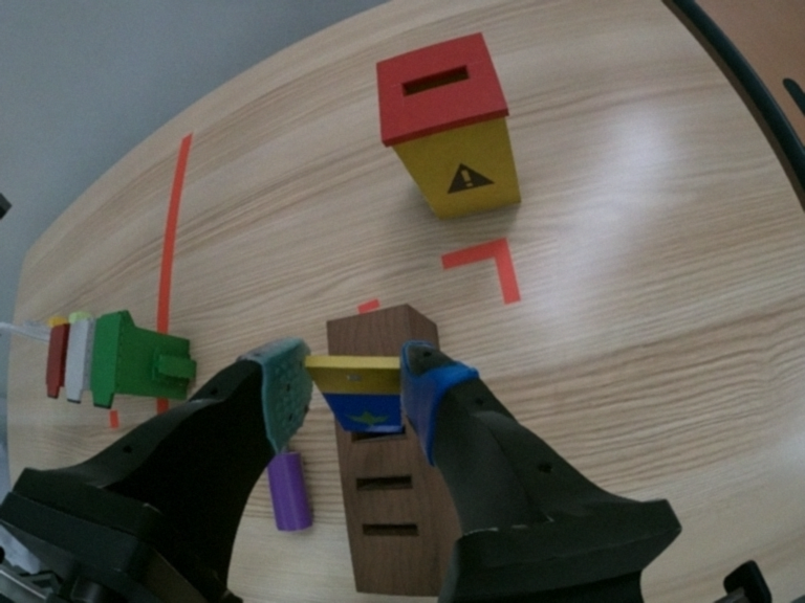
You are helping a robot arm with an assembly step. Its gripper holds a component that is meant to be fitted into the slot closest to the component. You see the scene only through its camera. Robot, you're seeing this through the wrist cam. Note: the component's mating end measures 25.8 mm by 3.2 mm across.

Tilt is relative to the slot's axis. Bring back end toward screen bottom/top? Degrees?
Toward screen bottom, 14°
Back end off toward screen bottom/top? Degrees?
Toward screen top, 14°
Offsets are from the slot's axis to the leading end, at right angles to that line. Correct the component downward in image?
Yes
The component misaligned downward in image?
No
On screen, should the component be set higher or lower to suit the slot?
lower
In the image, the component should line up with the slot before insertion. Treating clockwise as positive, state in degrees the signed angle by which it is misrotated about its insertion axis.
+4°
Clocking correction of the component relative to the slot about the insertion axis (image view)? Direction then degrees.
CCW 4 deg
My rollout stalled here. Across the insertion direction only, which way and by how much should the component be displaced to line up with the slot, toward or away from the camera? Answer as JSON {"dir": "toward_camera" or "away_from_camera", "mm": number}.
{"dir": "away_from_camera", "mm": 4}
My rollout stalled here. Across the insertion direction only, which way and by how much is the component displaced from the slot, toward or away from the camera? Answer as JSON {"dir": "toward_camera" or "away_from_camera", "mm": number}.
{"dir": "toward_camera", "mm": 4}
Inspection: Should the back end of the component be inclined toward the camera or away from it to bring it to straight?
The back end should be inclined 22° away from the camera.
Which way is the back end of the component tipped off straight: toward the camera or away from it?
The back end is tipped toward the camera.
